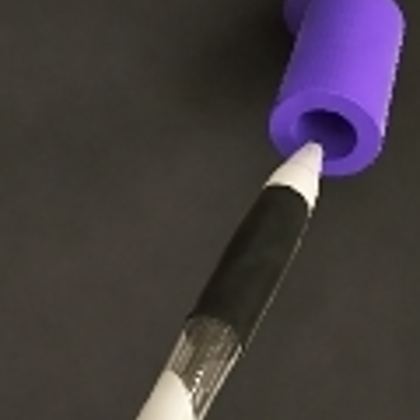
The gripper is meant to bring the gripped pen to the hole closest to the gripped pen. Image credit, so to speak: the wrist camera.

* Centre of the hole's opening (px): (324, 135)
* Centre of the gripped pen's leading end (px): (314, 149)
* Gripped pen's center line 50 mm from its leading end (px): (220, 324)
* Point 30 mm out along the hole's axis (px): (295, 244)
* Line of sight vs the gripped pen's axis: 41 deg
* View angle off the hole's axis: 43 deg
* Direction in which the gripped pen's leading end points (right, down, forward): [0.34, -0.53, 0.77]
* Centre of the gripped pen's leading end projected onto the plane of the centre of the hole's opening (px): (316, 141)
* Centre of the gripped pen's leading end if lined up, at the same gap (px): (322, 143)
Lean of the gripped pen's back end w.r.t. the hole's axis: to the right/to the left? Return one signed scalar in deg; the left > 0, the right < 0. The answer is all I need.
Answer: 8
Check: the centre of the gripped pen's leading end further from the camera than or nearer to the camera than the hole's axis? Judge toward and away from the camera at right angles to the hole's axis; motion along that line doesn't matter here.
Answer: Further
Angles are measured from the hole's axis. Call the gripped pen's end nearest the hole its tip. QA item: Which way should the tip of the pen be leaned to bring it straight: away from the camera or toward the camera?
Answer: The tip should be leaned 4° toward the camera.
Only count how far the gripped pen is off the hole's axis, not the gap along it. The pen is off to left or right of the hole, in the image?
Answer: Left
